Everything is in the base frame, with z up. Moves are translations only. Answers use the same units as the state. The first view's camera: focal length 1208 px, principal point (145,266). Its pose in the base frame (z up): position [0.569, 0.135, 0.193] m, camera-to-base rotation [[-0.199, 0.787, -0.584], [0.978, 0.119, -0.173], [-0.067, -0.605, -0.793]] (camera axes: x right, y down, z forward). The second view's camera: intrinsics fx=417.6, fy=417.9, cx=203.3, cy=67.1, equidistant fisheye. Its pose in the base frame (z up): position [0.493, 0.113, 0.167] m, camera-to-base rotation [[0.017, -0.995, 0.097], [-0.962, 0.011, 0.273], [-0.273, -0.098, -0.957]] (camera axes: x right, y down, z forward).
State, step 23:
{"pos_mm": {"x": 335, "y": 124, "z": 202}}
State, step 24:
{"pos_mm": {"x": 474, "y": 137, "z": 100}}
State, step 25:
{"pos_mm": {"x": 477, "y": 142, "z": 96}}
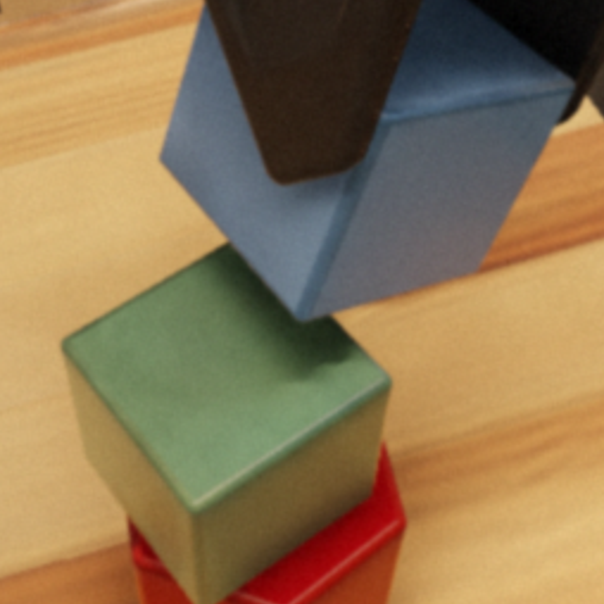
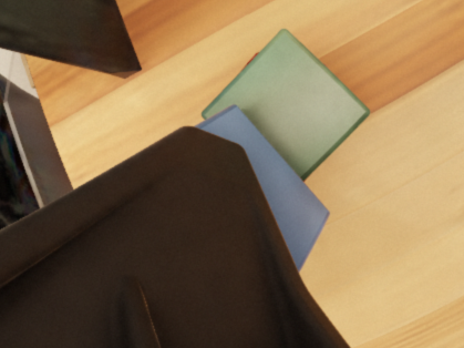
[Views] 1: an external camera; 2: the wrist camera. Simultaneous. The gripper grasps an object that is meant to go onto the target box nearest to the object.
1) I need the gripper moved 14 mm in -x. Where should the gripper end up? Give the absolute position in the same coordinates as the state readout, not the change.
{"x": 463, "y": 142, "z": 96}

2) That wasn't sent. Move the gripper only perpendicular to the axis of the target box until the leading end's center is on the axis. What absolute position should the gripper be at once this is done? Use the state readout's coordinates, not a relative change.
{"x": 494, "y": 133, "z": 96}
